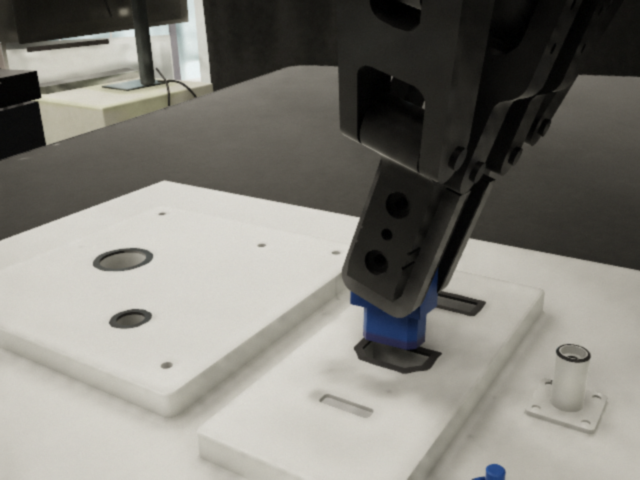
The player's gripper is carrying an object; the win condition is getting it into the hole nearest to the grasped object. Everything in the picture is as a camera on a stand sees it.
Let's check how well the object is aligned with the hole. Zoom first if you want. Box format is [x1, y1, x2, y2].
[320, 280, 460, 420]
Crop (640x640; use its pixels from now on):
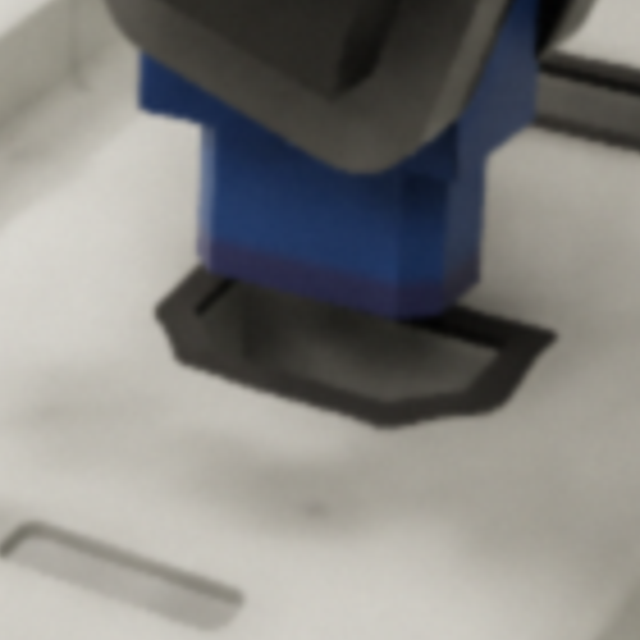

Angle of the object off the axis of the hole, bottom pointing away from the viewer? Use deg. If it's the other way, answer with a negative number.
-6.6

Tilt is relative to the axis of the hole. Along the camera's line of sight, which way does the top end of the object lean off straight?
Away from the camera

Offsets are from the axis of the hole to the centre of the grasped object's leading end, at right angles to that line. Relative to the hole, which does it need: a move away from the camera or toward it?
toward

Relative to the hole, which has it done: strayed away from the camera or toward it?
away

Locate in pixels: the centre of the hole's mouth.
(333, 337)

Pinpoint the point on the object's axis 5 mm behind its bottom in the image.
(332, 198)

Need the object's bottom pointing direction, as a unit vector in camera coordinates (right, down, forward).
[0.00, 0.96, 0.27]

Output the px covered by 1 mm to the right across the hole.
16.4

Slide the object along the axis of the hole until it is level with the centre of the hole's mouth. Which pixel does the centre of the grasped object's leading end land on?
(328, 311)
